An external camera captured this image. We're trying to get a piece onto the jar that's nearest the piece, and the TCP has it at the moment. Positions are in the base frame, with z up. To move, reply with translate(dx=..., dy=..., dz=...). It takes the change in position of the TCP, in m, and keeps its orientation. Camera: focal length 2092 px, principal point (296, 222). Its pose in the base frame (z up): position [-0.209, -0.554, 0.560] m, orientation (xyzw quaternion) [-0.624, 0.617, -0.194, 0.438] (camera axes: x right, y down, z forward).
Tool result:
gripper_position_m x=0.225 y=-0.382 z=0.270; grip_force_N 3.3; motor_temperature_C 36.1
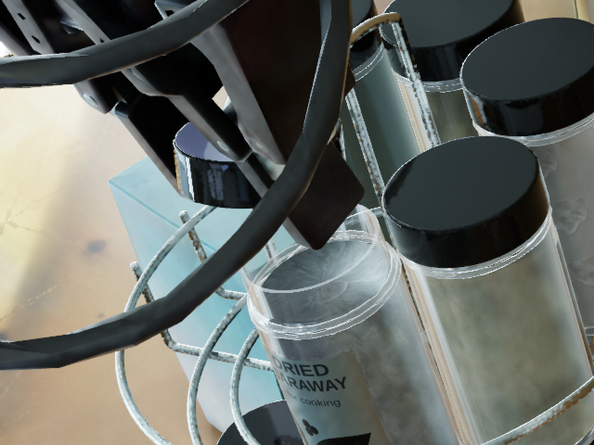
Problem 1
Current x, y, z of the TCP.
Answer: x=0.225 y=-0.382 z=0.270

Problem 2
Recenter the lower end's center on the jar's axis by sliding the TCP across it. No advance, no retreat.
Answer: translate(dx=0.007, dy=-0.002, dz=0.000)
